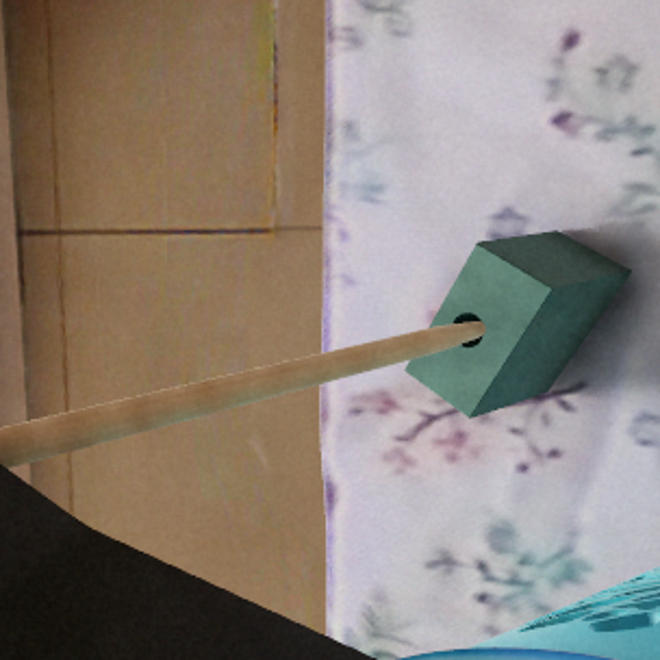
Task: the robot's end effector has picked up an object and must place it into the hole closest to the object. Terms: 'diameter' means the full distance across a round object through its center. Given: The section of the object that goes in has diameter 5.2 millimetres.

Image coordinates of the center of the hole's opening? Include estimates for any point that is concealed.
x=467, y=330
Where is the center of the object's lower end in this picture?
x=479, y=328
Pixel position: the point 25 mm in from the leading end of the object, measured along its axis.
x=425, y=342
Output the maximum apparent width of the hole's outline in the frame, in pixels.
35 px
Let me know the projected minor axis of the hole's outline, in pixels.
33 px
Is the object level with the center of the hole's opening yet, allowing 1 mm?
no
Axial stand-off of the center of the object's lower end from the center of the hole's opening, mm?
5.8 mm
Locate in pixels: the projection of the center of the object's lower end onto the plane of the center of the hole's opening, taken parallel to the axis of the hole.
x=492, y=325
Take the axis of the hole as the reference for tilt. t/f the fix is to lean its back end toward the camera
false
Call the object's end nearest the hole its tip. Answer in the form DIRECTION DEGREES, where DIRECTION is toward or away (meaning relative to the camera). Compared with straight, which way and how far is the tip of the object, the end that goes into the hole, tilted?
away 4
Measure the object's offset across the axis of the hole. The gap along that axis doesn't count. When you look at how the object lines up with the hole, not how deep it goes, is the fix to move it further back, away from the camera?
Yes
